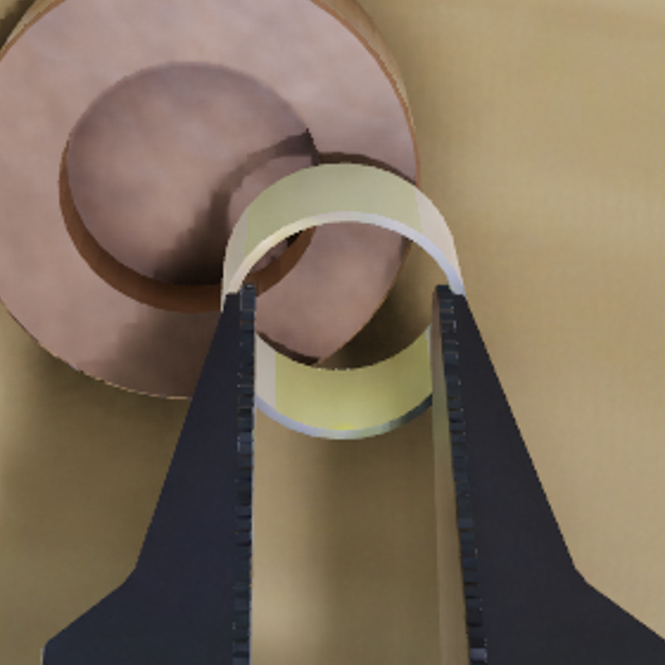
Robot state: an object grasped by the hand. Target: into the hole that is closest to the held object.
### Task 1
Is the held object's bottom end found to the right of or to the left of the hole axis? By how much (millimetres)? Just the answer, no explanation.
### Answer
12.8 mm right

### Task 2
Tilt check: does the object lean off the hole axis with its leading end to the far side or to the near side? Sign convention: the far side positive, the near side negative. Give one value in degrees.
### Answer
-3

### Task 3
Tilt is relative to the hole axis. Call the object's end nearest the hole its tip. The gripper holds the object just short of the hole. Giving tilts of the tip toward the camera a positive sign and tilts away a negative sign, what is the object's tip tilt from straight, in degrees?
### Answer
+3°

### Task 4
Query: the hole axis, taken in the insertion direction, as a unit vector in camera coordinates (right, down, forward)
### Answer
[-0.05, -0.27, 0.96]

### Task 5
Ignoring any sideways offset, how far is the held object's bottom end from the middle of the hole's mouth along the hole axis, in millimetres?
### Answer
3.4 mm

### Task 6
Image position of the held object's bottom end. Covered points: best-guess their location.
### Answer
(340, 273)

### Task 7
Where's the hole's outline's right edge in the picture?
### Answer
(323, 194)

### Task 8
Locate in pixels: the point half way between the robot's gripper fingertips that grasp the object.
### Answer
(344, 285)

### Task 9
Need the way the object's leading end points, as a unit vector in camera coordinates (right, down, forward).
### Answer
[-0.06, -0.32, 0.95]

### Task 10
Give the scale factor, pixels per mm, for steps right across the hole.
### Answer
11.9

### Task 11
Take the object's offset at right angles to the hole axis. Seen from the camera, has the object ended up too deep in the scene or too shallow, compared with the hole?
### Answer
Too deep

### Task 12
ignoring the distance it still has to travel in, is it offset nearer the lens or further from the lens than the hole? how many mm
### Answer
further from the lens, 5.7 mm

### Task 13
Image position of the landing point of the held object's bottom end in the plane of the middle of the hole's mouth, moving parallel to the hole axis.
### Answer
(339, 259)

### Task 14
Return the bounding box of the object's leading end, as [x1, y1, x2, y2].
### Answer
[224, 163, 456, 378]

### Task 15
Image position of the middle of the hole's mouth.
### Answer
(191, 189)
